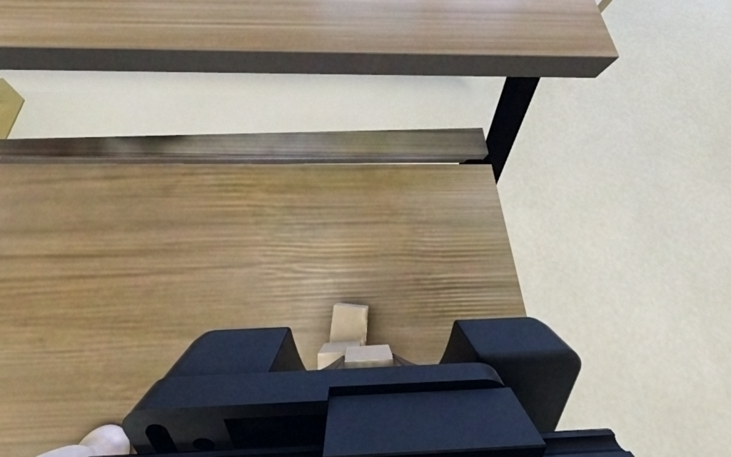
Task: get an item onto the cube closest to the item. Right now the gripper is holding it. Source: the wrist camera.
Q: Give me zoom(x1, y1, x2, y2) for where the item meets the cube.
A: zoom(280, 260, 470, 450)
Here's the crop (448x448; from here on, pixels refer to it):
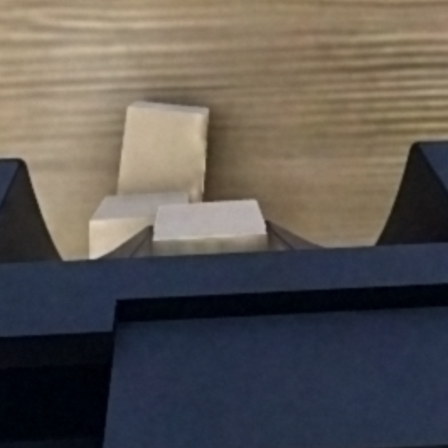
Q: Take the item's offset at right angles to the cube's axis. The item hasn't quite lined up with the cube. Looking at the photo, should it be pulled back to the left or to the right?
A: It should be pulled back to the left.
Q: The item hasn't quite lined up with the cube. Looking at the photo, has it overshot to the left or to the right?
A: It has overshot to the right.
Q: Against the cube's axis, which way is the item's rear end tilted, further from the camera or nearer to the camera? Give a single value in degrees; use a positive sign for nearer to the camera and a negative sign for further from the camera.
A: -1
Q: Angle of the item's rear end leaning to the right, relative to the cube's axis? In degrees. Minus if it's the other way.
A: -1
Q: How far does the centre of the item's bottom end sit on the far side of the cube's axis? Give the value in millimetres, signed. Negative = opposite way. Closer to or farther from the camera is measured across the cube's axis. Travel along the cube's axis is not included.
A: -6
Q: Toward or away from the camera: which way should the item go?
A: Away from the camera
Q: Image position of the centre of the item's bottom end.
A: (209, 257)
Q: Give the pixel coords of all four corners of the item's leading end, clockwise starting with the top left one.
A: (157, 203), (257, 199), (263, 312), (160, 318)
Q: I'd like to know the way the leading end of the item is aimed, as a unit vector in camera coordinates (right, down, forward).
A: [-0.02, 0.22, 0.98]
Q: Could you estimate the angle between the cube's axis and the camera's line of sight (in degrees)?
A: 19
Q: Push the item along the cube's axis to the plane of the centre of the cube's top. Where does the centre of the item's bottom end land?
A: (209, 255)
